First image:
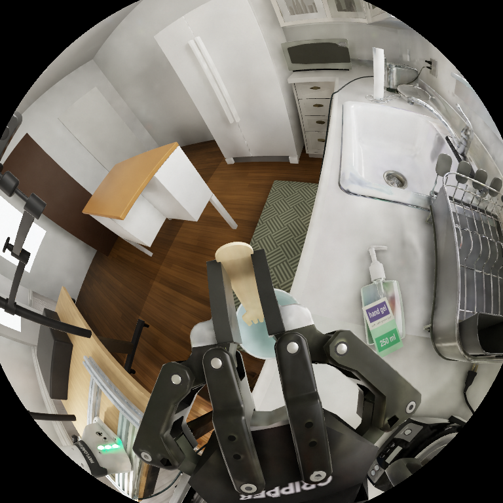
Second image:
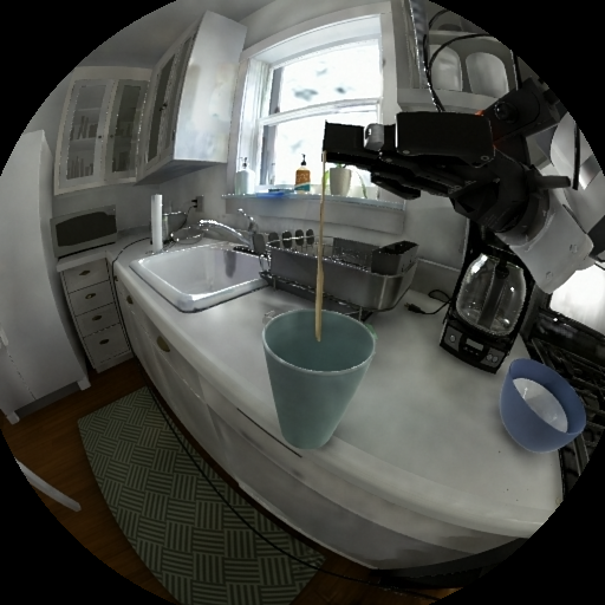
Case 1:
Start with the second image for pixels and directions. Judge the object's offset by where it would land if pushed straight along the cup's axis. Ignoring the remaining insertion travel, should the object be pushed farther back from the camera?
Yes.

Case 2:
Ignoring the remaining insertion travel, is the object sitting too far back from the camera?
No.

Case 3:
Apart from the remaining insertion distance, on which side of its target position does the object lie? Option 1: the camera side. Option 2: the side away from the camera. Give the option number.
1

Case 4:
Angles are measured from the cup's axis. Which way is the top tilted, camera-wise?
Away from the camera.

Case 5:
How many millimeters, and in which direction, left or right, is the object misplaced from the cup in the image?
1.8 mm, left

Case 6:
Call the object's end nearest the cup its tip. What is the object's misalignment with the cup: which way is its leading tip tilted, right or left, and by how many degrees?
Right, 3 degrees

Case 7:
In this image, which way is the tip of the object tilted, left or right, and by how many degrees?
Right, 3 degrees

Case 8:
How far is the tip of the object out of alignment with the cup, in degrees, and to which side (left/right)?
3 degrees, right
